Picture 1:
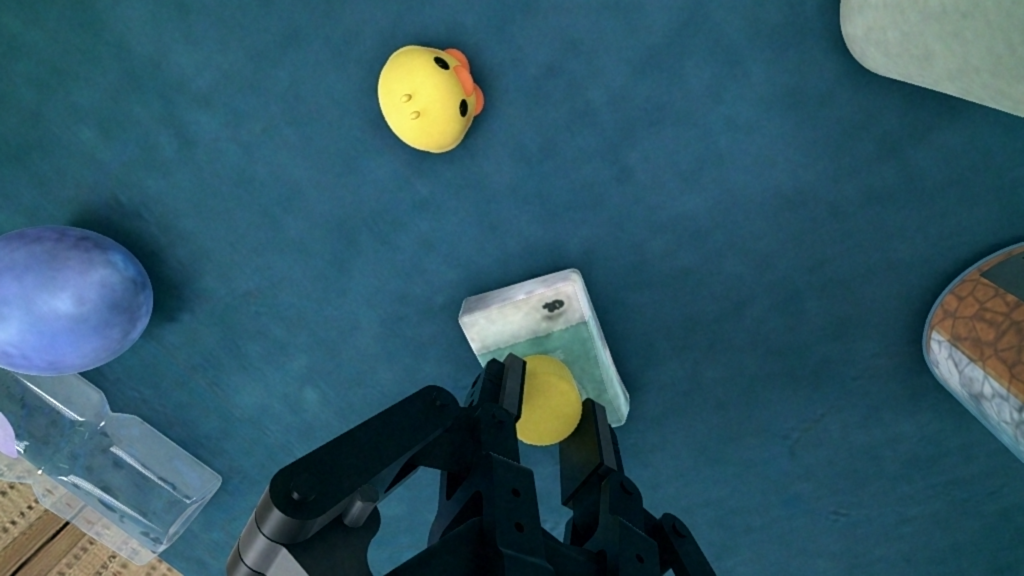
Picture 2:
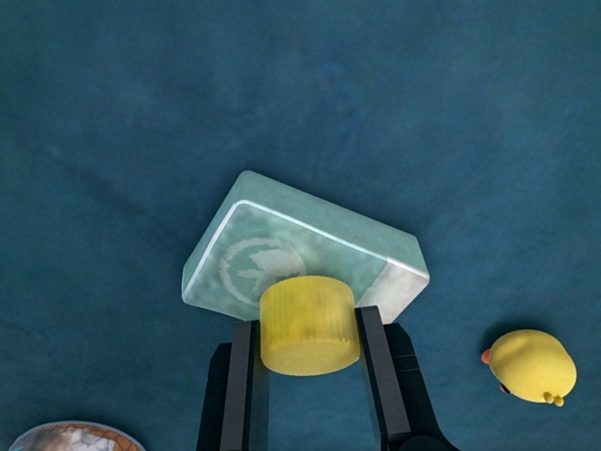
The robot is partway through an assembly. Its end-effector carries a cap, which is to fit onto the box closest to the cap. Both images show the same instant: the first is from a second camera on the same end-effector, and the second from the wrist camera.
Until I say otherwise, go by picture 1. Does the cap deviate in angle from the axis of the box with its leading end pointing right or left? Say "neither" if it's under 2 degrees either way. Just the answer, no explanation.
Left
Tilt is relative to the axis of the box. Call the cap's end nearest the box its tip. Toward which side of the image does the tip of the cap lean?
Left
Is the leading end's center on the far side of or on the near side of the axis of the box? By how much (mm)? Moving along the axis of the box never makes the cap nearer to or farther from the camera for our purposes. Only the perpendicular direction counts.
3 mm to the far side
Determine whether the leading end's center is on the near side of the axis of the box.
No
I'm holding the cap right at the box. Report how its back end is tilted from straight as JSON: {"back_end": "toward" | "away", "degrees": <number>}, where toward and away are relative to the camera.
{"back_end": "toward", "degrees": 15}
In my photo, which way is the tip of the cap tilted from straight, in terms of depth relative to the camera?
Away from the camera
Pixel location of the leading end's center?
(538, 389)
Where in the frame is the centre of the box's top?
(545, 373)
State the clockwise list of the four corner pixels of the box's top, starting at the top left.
(456, 318), (572, 282), (628, 425), (522, 448)
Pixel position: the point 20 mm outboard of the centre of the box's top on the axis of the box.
(541, 405)
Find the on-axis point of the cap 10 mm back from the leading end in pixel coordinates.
(540, 399)
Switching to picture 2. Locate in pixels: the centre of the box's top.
(305, 295)
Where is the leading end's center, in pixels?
(306, 299)
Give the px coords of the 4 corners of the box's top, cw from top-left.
(237, 197), (434, 281), (355, 365), (179, 308)
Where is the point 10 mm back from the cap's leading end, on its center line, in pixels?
(308, 328)
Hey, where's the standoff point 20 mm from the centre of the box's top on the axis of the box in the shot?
(309, 342)
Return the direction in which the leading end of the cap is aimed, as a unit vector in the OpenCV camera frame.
[-0.06, -0.78, 0.62]
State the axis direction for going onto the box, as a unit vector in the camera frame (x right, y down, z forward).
[-0.04, -0.56, 0.83]
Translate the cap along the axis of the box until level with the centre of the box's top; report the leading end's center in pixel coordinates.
(305, 286)
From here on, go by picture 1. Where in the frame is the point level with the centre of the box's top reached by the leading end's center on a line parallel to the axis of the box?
(539, 379)
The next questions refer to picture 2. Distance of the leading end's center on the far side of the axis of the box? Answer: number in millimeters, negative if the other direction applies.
-4
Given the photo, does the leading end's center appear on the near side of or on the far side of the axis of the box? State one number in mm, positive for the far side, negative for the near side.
-4
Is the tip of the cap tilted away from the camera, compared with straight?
No
